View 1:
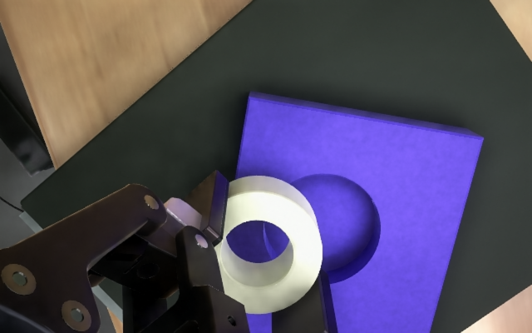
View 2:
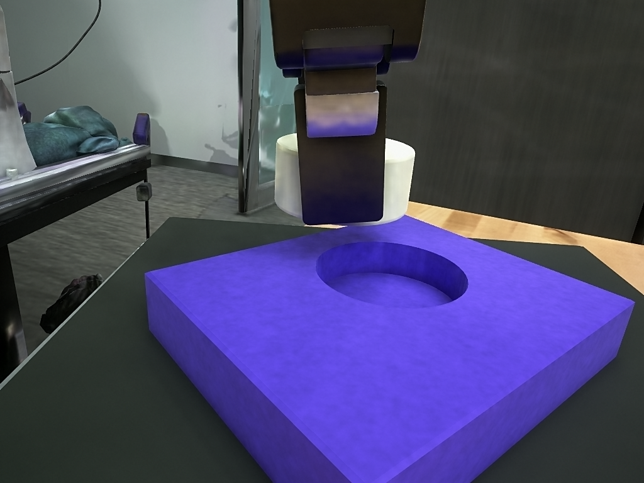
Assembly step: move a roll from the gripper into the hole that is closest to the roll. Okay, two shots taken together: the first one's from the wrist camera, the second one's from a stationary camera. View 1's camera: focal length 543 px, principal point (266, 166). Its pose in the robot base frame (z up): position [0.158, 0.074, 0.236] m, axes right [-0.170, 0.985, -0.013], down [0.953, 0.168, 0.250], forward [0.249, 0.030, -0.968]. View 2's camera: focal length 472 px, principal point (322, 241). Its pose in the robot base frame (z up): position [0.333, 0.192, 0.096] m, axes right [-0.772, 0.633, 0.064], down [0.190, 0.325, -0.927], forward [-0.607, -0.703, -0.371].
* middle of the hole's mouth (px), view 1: (321, 230)
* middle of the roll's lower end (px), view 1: (258, 232)
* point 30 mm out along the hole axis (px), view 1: (329, 263)
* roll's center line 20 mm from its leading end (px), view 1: (256, 255)
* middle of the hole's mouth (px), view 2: (390, 270)
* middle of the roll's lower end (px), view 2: (340, 203)
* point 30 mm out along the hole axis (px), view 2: (403, 173)
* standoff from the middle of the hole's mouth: 14.0 mm
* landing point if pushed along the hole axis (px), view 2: (337, 243)
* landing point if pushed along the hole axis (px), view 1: (259, 219)
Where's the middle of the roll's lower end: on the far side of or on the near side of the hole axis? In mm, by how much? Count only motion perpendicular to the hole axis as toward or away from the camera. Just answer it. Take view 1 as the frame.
near side, 6.8 mm
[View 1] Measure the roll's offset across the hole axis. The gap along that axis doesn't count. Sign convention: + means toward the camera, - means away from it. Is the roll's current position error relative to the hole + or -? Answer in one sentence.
The error is +.
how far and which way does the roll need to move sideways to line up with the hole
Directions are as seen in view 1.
24.1 mm right
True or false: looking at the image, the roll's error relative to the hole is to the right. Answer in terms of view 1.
False
